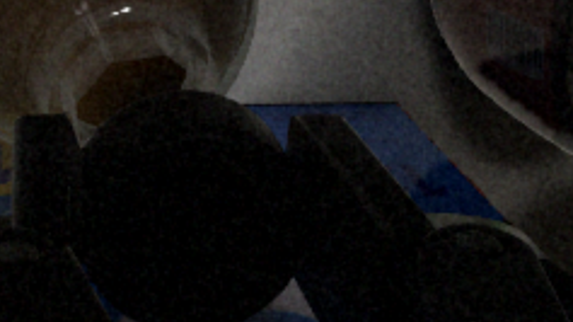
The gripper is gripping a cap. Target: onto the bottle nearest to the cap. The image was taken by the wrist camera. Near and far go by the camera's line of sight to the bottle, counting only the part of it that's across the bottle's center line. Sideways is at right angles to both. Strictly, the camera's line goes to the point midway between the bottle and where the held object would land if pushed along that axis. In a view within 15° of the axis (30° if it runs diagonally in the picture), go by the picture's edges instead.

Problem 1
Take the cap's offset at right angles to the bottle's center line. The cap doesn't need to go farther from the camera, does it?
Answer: No, it doesn't.

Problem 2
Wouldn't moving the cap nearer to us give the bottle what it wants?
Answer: Yes

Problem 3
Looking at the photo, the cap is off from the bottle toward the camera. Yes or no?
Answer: No
